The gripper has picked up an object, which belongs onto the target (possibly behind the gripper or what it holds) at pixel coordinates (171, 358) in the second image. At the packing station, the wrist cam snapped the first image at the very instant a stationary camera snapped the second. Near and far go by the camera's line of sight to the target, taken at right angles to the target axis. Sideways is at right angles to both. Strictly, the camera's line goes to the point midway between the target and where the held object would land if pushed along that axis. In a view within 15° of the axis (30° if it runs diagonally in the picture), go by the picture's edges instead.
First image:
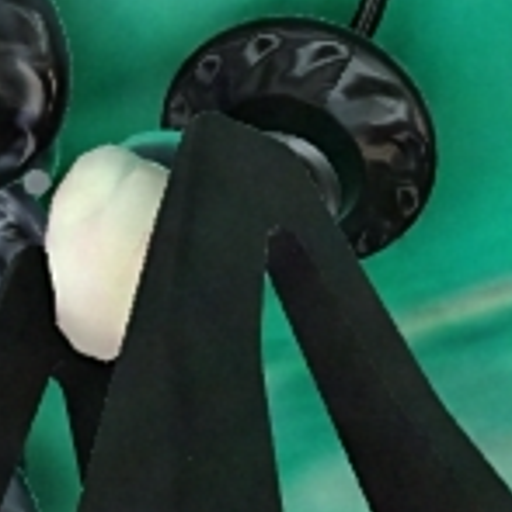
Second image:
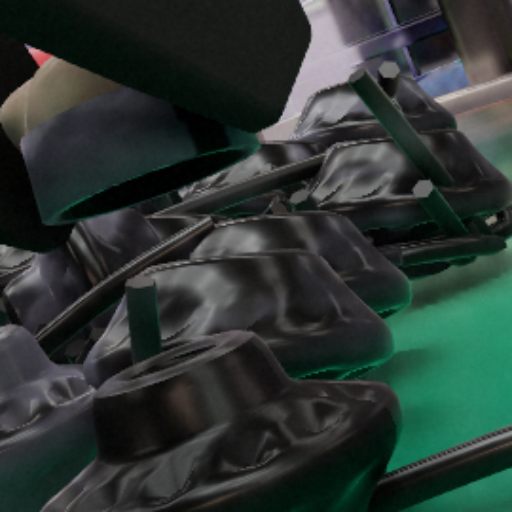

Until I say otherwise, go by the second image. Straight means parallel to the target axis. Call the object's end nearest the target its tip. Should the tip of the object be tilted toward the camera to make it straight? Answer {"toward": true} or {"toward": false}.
{"toward": false}
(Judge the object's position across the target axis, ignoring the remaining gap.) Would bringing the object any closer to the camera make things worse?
No
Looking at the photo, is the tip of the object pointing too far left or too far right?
It's pointing too far left.
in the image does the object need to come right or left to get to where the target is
left
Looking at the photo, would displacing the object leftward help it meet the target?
Yes
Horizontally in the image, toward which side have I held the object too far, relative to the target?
The right.
